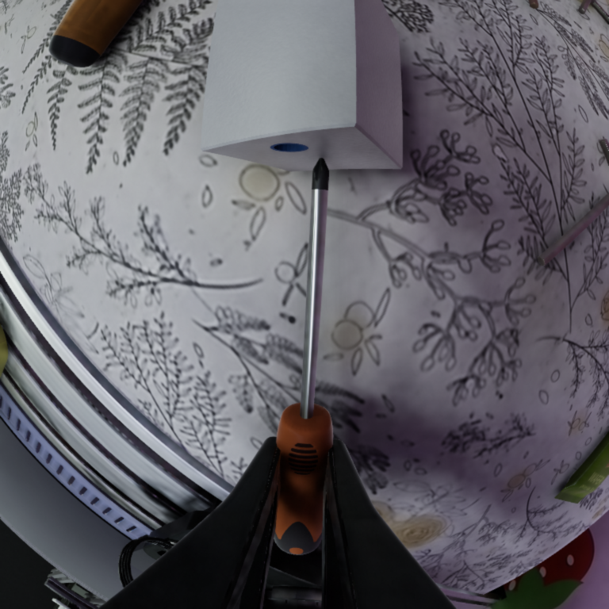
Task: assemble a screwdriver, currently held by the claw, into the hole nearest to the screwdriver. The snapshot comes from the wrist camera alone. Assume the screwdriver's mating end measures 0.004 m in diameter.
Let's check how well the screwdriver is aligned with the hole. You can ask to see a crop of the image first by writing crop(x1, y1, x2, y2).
crop(250, 120, 390, 260)
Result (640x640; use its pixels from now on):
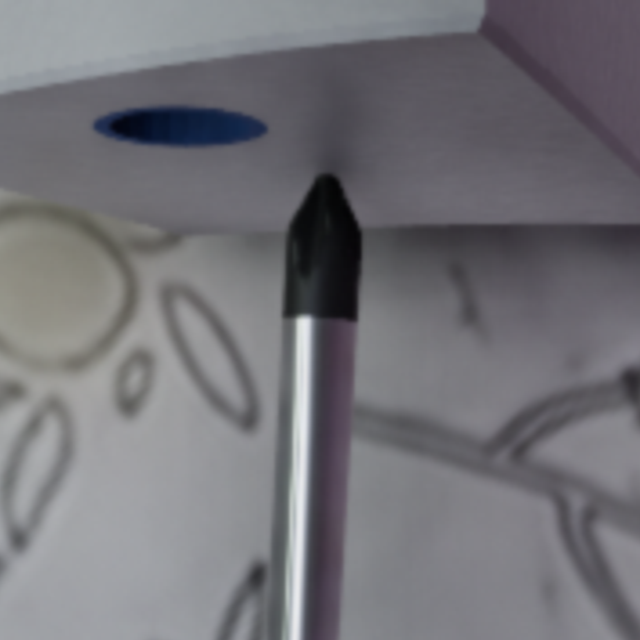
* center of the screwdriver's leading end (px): [327, 176]
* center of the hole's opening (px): [179, 127]
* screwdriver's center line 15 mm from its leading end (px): [312, 456]
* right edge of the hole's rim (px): [251, 129]
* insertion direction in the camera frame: [0.03, -0.96, -0.27]
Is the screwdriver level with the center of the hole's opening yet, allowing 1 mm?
yes
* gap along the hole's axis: 0.3 mm
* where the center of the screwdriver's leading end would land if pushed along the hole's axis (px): [327, 171]
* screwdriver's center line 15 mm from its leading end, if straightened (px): [318, 456]
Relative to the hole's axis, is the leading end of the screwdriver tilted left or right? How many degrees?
right, 1 degree
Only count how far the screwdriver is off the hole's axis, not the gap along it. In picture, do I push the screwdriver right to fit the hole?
No
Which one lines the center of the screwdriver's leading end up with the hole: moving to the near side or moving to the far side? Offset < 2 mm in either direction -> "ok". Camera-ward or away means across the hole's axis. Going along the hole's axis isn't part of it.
near side
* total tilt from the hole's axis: 3 degrees
